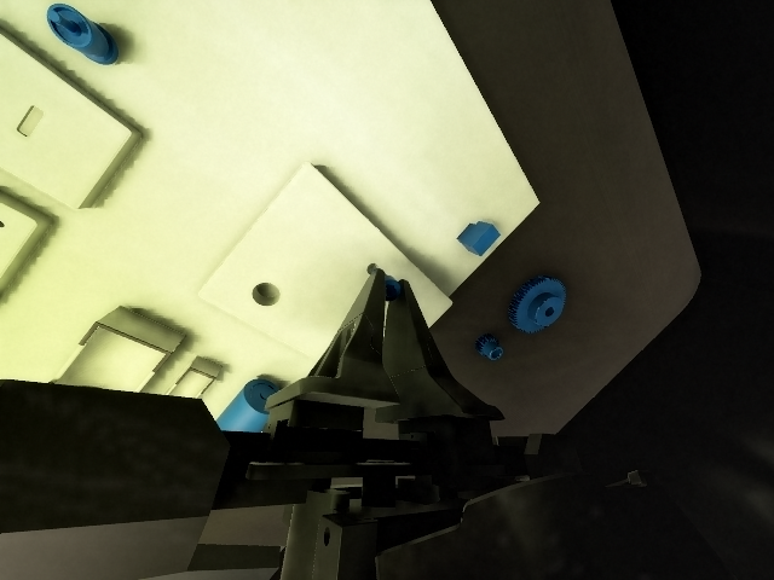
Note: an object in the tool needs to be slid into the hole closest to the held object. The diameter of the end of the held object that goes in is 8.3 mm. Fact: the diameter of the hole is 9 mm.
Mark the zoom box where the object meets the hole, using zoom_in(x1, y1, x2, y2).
zoom_in(330, 200, 460, 330)
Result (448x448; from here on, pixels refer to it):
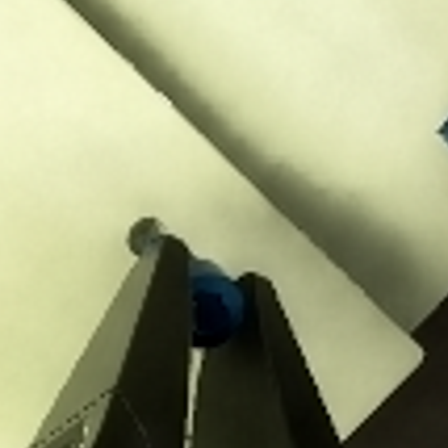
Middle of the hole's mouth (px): (149, 238)
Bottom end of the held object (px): (164, 254)
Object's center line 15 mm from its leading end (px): (184, 283)
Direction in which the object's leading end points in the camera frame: [-0.26, -0.38, 0.89]
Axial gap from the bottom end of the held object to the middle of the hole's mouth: 20 mm
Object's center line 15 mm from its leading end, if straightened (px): (186, 284)
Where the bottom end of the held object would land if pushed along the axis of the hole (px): (139, 222)
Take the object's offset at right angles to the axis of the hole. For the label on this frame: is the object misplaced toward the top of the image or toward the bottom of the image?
Top
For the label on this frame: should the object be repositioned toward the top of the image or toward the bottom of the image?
Bottom
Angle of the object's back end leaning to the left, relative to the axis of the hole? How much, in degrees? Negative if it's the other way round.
+1
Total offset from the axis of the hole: 4 mm
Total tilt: 1°
